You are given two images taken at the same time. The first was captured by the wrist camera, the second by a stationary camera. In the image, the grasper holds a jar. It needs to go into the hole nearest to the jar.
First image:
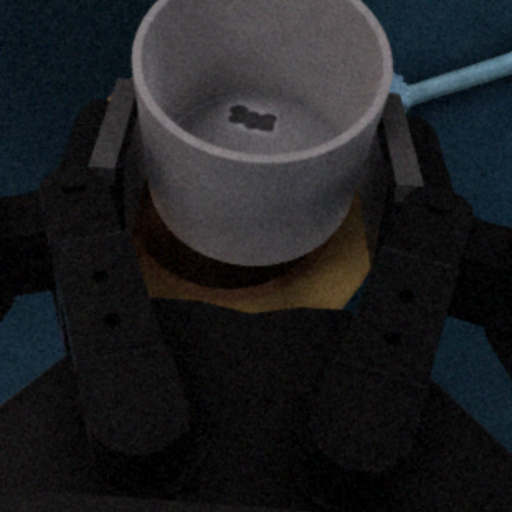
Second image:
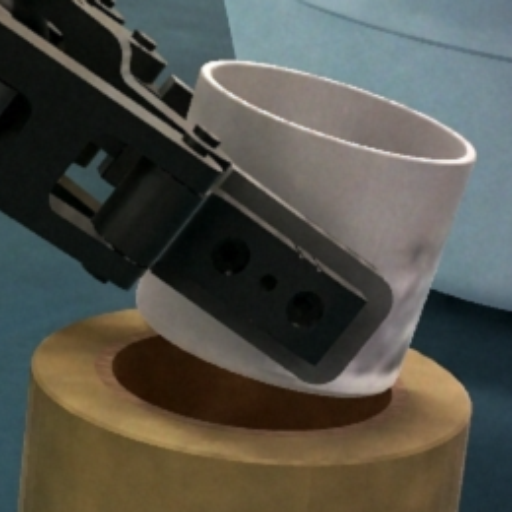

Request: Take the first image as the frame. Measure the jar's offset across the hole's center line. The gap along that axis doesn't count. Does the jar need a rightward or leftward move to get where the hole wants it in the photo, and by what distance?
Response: Leftward, 5.3 mm

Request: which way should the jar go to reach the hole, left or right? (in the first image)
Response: left

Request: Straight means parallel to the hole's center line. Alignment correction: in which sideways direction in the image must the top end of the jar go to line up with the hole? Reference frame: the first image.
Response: Right

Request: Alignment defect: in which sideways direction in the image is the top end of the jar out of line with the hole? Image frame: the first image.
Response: Left

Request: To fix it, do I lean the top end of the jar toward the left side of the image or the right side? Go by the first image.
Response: Right side

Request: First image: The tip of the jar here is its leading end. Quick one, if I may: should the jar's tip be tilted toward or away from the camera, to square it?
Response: Away

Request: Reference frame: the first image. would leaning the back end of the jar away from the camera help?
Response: no
